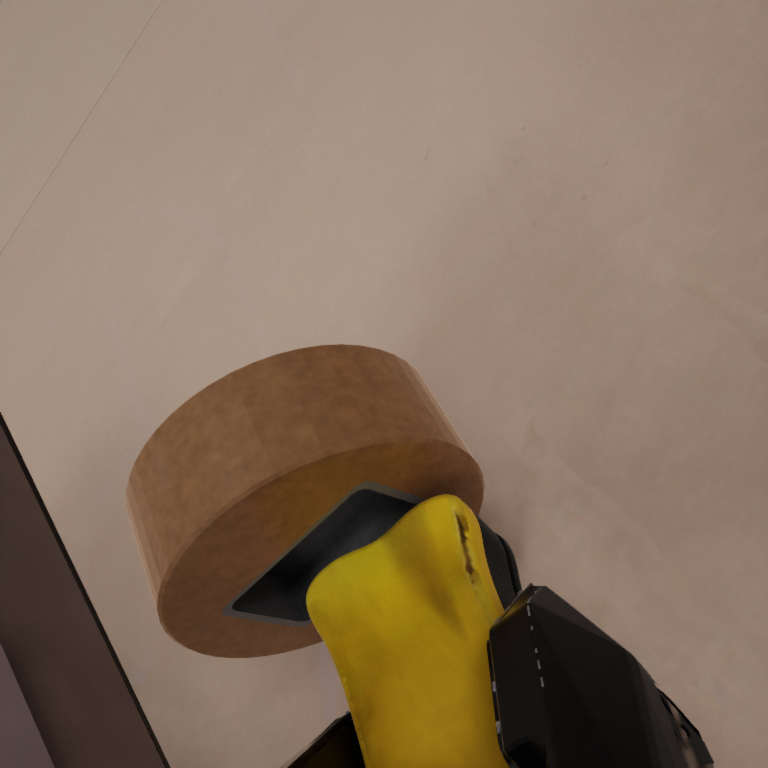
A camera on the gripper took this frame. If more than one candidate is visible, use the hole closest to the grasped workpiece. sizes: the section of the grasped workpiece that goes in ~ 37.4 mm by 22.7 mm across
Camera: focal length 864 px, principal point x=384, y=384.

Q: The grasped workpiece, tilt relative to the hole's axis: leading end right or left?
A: Right
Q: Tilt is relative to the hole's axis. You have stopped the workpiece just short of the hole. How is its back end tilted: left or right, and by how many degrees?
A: Left, 5°
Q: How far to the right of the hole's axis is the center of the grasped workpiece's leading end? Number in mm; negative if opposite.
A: 12.6
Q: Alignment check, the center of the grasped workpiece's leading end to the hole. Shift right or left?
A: Left
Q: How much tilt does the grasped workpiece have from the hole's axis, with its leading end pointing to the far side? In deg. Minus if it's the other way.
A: 10
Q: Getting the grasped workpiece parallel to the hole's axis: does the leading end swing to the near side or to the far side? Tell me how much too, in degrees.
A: 10 deg to the near side
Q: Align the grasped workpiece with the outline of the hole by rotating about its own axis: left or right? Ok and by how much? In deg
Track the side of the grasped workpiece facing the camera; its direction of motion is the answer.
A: 11 deg left
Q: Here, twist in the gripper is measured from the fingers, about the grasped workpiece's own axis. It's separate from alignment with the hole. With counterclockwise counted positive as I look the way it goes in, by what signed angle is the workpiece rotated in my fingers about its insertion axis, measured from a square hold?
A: -3°
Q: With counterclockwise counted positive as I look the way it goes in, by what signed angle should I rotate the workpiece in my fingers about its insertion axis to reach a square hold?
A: 3°
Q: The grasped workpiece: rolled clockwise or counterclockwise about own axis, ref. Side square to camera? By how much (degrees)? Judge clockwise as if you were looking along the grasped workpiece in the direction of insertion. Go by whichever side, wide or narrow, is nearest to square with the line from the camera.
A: 19 deg counterclockwise
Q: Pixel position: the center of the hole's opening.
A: x=332, y=559
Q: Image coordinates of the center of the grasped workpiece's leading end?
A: x=400, y=553
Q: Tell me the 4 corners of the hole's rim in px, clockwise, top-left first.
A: x=225, y=610, x=362, y=485, x=434, y=510, x=306, y=622
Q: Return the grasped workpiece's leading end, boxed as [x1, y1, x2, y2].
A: [305, 483, 489, 615]
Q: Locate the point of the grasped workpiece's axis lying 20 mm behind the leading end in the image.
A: x=432, y=636
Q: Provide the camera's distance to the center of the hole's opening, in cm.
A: 17.6 cm
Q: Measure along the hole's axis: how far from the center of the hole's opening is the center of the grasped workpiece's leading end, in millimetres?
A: 4.3 mm
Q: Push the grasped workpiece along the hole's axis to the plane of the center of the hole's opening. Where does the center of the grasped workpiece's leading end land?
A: x=391, y=536
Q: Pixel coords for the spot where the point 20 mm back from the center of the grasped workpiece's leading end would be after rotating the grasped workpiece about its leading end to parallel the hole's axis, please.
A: x=445, y=639
